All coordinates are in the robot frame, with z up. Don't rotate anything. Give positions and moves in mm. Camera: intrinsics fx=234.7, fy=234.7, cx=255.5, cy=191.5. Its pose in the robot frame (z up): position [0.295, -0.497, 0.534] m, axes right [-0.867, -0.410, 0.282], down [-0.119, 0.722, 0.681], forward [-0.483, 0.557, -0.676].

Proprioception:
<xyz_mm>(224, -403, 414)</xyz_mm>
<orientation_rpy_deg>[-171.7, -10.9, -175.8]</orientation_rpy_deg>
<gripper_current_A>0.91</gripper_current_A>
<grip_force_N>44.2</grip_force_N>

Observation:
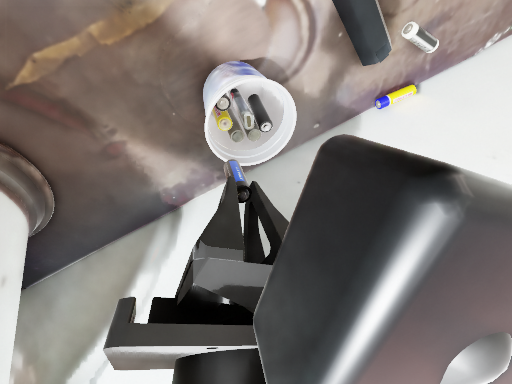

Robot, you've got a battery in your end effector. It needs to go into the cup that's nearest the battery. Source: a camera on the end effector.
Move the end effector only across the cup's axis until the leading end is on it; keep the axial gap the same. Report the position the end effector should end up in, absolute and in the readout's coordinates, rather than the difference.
(211, -433, 414)
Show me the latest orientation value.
[-171.7, -10.9, -175.8]
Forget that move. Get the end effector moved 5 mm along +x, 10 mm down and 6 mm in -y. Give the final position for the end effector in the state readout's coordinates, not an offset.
(229, -409, 404)
